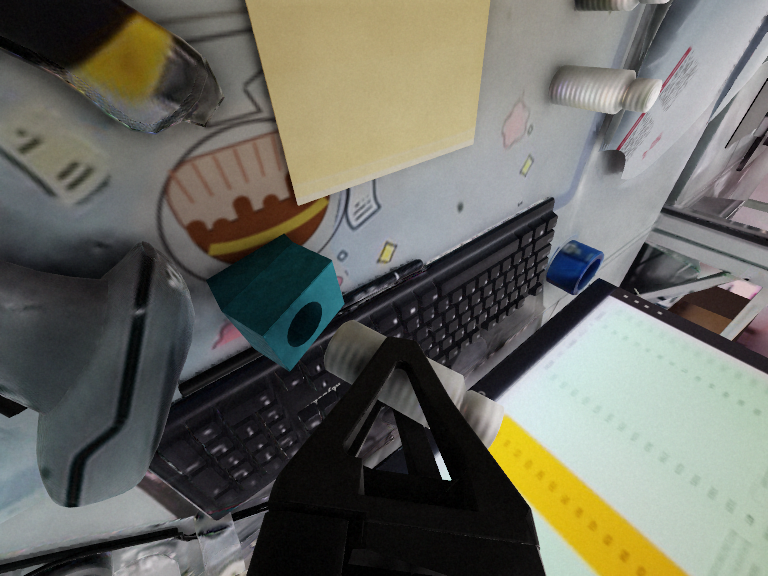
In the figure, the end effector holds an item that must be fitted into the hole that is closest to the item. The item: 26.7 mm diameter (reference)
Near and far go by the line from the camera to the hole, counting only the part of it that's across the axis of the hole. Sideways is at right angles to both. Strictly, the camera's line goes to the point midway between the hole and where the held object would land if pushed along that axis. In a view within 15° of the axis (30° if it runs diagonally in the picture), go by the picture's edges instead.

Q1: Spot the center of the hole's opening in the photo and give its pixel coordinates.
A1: (305, 324)
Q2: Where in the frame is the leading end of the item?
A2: (337, 343)
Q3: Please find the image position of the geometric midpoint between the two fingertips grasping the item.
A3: (396, 358)
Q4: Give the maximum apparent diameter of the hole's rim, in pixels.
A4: 52
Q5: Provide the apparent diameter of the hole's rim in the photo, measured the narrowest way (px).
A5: 25
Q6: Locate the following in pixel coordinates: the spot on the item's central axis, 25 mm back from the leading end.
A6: (382, 367)
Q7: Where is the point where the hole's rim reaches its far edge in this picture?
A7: (316, 330)
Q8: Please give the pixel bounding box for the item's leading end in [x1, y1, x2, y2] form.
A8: [321, 319, 351, 367]
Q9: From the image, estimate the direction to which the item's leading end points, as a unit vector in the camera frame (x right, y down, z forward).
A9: [-0.88, -0.41, 0.25]
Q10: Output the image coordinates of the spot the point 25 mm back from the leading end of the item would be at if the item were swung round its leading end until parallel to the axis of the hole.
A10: (381, 368)
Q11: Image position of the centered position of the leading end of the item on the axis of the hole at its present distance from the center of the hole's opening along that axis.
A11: (346, 347)
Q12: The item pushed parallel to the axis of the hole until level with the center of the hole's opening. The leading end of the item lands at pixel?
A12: (295, 318)
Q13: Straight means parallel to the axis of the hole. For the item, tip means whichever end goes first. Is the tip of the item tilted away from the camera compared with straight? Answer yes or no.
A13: no
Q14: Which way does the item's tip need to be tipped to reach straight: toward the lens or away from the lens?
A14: Away from the lens, by 6°.
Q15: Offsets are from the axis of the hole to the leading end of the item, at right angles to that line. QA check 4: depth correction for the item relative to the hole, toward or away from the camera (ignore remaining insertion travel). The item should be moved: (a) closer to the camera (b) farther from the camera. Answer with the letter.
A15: b
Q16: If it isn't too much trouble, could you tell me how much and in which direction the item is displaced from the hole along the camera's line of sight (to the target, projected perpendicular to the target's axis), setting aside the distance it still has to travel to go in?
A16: 12 mm toward the camera
